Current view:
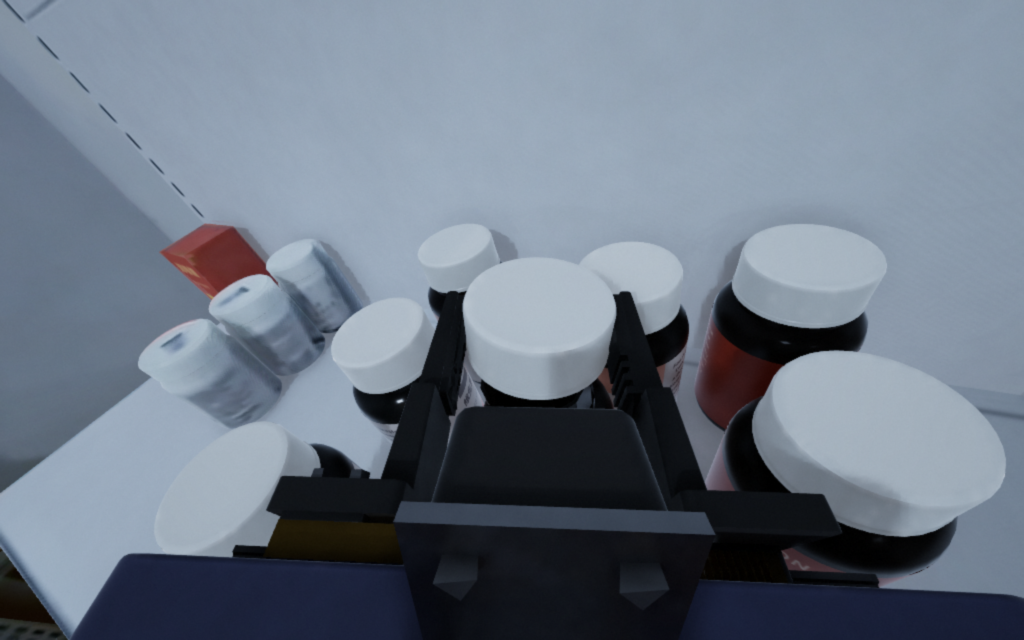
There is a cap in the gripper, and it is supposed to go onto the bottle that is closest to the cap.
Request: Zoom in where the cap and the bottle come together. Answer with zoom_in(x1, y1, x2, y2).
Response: zoom_in(450, 190, 710, 450)
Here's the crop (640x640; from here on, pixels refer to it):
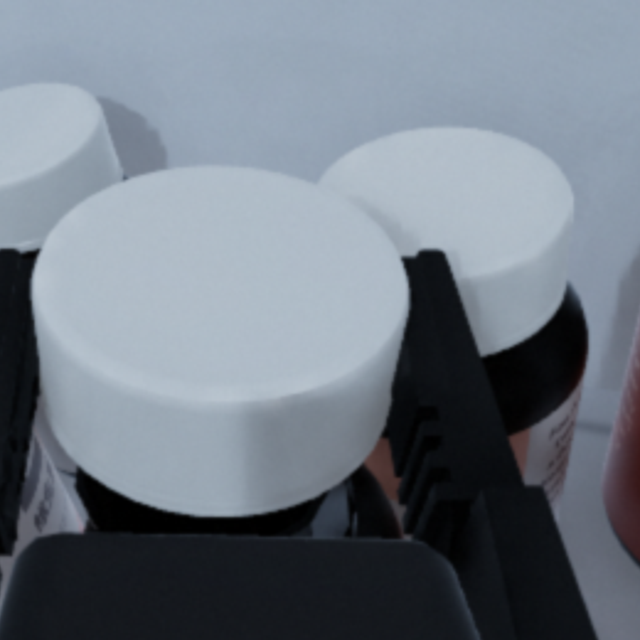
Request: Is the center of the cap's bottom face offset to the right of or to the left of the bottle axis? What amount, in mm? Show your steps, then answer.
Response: Leading end at (213, 371), bottle at (205, 448)
Gap along the axis ≈ 17.6 mm
Pushed straight on, it lands at (233, 448)
Its miss has a component of 26.5 px right
Scale that way ≈ 6.52 px/mm
Offset = 26.5 / 6.52 = 4.1 mm
Answer: Right, 4.1 mm
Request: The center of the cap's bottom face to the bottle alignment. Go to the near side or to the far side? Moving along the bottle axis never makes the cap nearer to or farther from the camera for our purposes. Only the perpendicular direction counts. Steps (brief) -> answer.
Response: Leading end at (213, 371), bottle at (205, 448)
Gap along the axis ≈ 17.6 mm
Pushed straight on, it lands at (233, 448)
Its miss has a component of 7.2 px to the near side
Scale that way ≈ 5.19 px/mm
Offset = 7.2 / 5.19 = 1.4 mm
Answer: Far side
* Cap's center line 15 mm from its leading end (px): (217, 289)
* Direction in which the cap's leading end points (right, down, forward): [0.02, 0.74, 0.67]
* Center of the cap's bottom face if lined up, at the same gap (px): (183, 372)
